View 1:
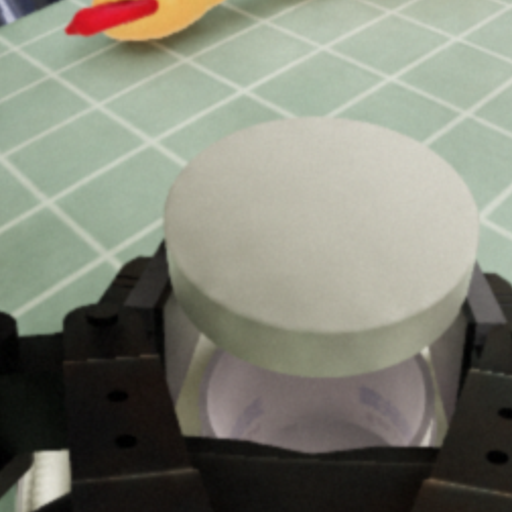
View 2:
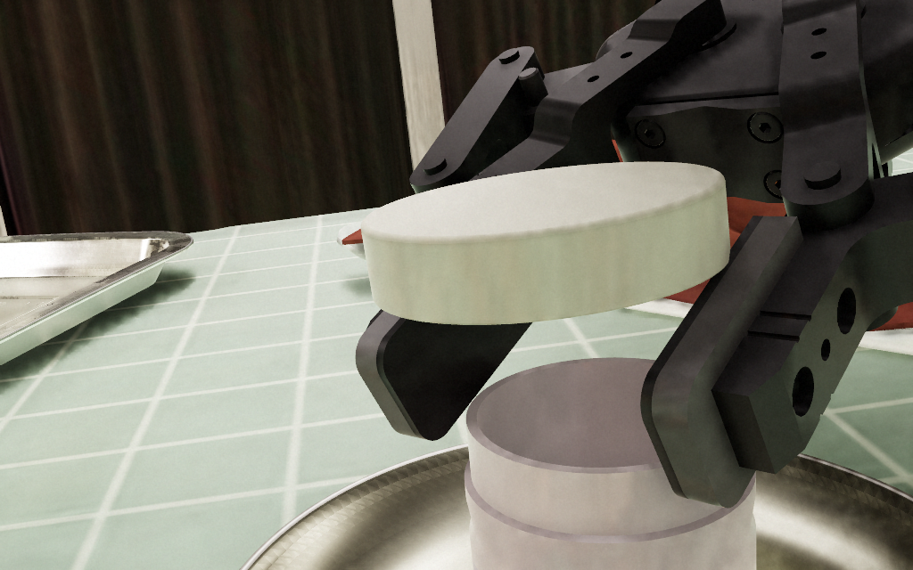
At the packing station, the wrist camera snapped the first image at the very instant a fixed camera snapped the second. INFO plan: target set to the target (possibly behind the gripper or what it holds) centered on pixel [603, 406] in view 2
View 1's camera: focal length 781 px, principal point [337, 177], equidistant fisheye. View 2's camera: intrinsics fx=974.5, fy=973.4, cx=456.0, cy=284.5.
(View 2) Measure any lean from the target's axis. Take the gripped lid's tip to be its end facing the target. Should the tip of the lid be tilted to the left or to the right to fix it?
The tip should be tilted to the left.
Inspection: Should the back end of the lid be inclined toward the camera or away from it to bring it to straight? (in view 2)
The back end should be inclined 2° toward the camera.
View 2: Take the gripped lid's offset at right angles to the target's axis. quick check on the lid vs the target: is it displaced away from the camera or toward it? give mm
toward the camera, 8 mm
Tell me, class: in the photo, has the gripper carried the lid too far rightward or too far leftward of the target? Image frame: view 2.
It has carried it too far leftward.
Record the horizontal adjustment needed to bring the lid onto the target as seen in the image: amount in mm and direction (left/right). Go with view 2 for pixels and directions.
7 mm right
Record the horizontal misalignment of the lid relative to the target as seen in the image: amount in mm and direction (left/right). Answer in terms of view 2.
7 mm left
